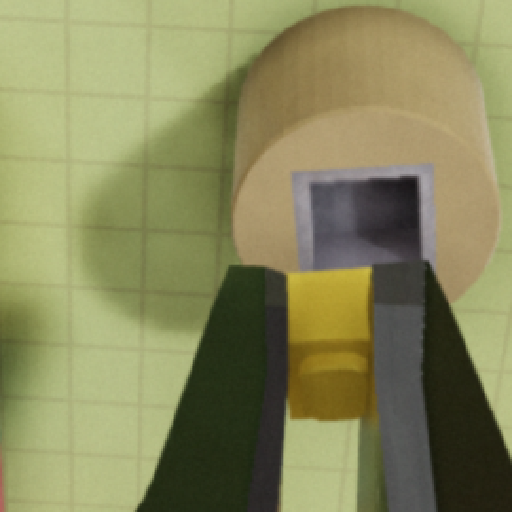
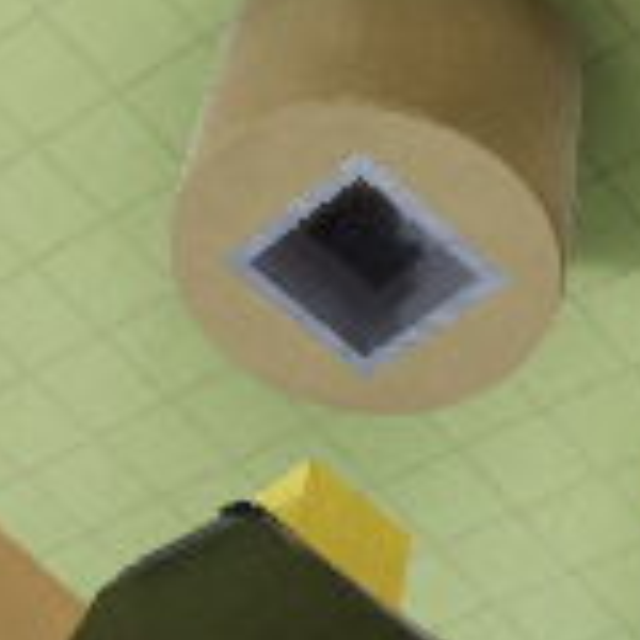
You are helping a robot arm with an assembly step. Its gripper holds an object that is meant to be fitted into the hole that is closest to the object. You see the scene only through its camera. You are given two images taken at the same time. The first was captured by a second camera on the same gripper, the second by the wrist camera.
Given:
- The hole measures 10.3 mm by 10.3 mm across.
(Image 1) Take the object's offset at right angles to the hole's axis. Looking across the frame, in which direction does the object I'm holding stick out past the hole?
To the left.

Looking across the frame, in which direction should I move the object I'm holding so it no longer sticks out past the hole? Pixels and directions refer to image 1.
To the right.

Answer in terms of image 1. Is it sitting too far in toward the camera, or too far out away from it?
Too far in toward the camera

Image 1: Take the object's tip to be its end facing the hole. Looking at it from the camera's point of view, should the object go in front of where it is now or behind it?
behind

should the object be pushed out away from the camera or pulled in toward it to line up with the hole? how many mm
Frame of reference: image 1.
pushed out away from the camera, 3.7 mm
